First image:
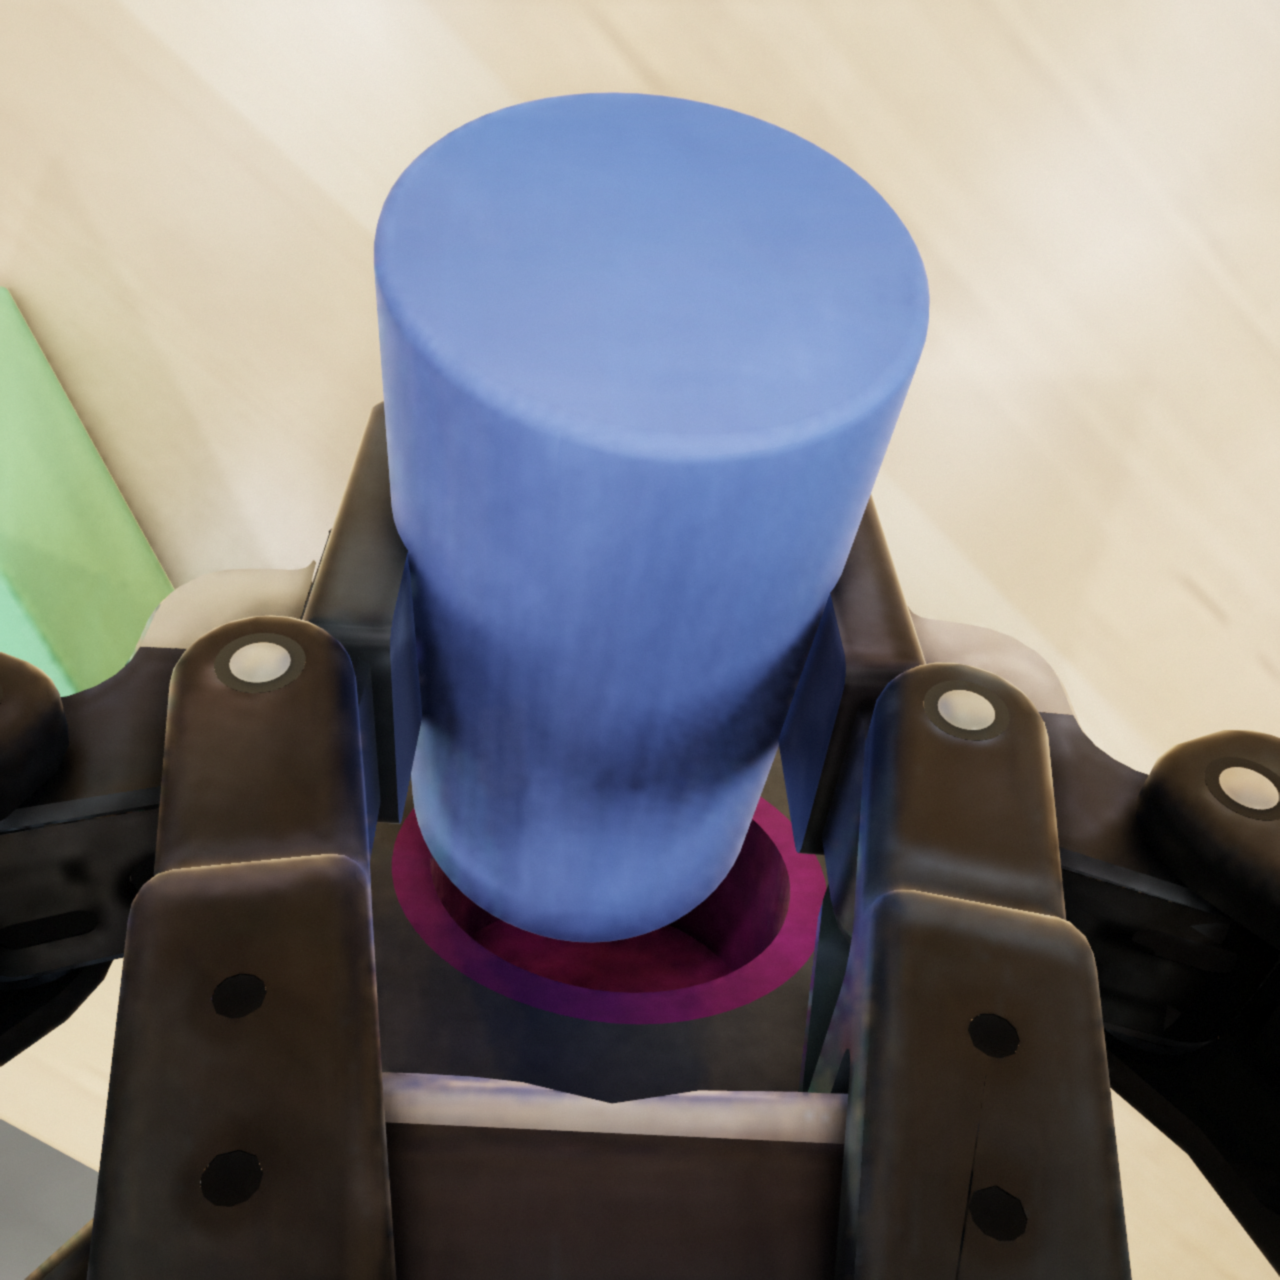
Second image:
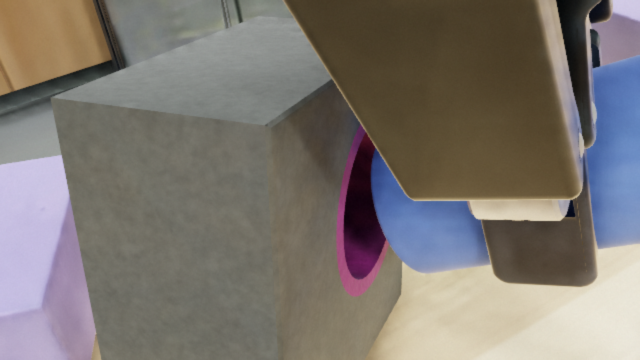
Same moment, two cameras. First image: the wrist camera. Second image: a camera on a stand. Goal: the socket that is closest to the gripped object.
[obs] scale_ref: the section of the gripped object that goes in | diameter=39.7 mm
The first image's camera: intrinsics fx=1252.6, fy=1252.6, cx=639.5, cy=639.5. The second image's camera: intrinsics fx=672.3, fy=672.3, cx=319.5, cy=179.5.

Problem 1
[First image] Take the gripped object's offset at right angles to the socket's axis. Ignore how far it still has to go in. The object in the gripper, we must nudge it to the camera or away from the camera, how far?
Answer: To the camera, 1.9 mm.
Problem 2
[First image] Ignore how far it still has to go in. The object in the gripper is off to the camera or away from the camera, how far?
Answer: Away from the camera, 1.9 mm.
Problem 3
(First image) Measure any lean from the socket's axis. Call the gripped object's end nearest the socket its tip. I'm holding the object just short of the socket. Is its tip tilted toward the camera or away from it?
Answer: Away from the camera.
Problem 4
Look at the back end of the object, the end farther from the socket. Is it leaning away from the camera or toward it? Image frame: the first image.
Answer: Toward it
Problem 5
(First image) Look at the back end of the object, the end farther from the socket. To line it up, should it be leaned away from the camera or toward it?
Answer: Away
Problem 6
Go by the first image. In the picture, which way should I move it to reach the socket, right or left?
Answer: right
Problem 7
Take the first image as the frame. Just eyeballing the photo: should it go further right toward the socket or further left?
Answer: It should go further right.
